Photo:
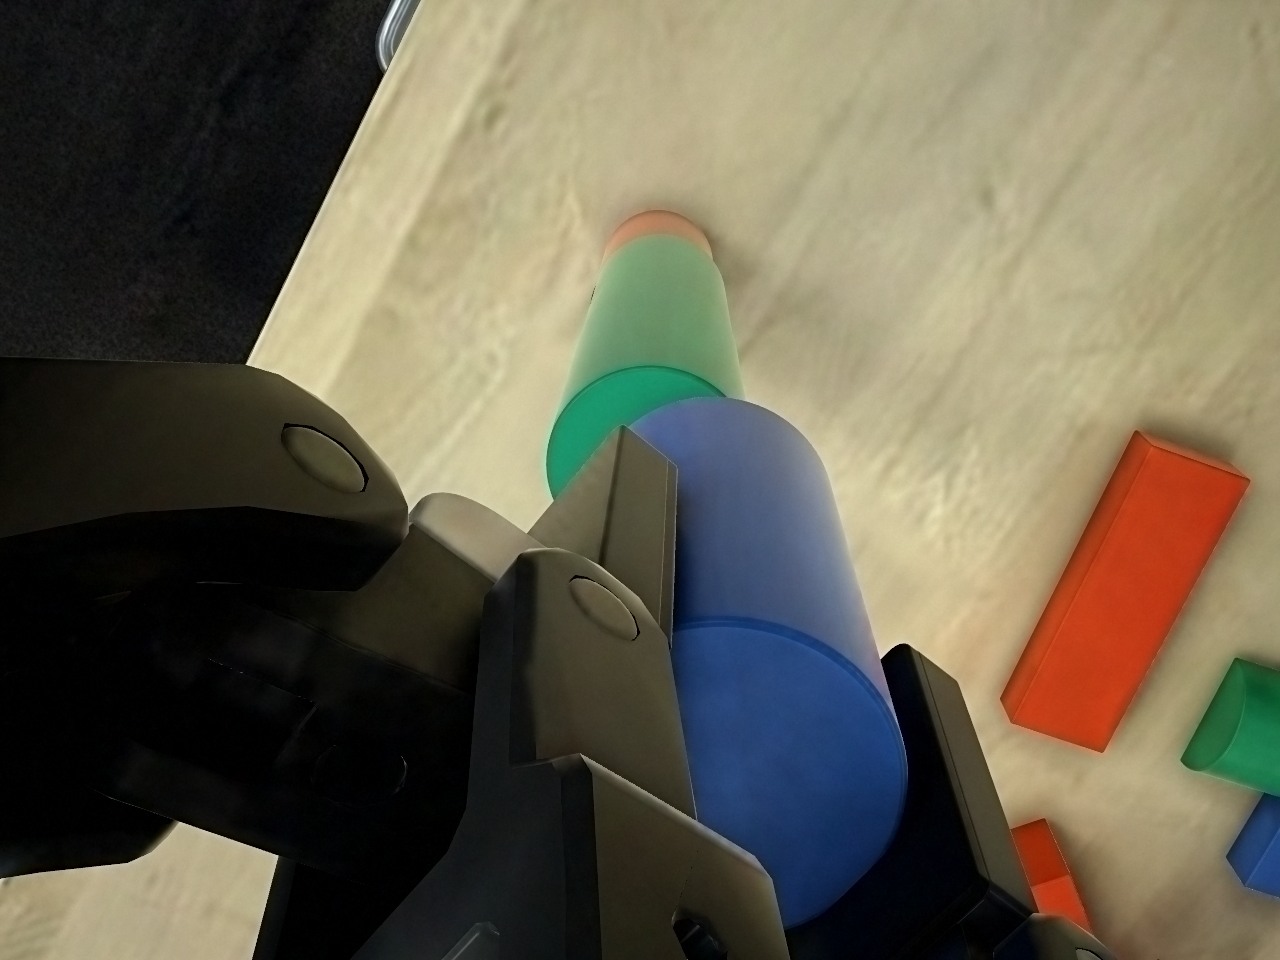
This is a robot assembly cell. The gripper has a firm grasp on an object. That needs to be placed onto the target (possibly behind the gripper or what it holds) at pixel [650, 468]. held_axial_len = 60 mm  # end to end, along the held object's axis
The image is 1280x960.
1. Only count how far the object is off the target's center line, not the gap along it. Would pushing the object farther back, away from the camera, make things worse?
No
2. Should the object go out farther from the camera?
Yes
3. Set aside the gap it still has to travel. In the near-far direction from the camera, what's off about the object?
It's too near the camera.
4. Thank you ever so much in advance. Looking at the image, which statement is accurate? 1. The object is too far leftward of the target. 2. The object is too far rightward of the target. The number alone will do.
2
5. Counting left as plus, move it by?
7.8 mm
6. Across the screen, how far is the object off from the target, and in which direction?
7.8 mm to the right
